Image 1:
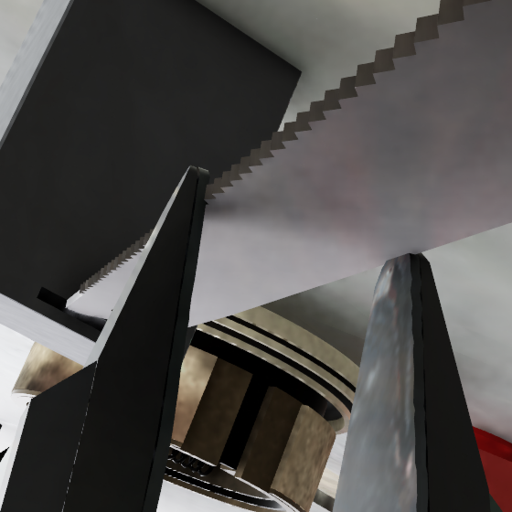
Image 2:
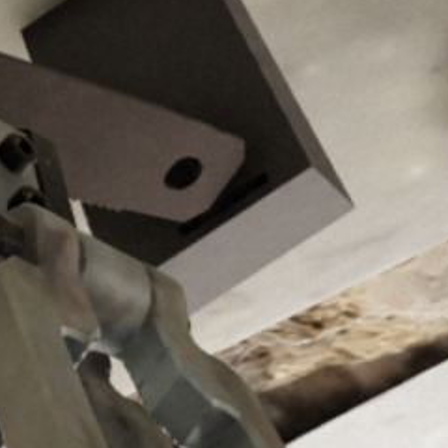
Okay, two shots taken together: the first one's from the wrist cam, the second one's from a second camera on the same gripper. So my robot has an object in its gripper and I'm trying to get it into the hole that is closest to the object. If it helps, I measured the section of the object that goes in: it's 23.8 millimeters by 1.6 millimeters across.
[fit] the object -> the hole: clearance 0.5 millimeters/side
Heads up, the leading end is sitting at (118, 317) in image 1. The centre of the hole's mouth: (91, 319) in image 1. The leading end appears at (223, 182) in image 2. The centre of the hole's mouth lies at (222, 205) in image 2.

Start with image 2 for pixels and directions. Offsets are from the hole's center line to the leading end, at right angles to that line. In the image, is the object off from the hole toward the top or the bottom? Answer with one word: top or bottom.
top
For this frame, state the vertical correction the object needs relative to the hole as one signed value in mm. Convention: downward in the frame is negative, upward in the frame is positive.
-3 mm
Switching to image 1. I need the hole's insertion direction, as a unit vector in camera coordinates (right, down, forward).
[-0.43, 0.10, 0.89]
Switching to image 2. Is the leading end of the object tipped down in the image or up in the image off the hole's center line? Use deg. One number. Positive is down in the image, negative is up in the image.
-7.7
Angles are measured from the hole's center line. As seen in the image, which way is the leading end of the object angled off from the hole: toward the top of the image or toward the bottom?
top
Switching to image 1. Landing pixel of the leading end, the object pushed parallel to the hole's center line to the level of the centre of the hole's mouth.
(109, 318)
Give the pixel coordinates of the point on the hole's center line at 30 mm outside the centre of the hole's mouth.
(153, 311)
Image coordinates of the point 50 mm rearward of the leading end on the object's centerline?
(177, 288)
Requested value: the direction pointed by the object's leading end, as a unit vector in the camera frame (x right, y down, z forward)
[-0.23, 0.15, 0.96]
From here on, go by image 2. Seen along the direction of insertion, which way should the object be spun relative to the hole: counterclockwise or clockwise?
It should be spun clockwise.
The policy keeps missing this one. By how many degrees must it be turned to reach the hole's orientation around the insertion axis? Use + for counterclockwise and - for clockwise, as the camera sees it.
-14.4°
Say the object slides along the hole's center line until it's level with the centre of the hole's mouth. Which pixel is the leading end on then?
(231, 189)
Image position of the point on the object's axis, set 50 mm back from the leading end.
(88, 145)
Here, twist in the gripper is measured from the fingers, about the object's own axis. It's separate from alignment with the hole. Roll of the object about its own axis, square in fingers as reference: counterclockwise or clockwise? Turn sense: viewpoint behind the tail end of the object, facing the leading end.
Counterclockwise
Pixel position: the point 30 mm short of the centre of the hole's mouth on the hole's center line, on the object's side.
(166, 161)
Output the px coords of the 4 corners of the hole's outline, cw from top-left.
(176, 229), (264, 171), (269, 180), (180, 239)
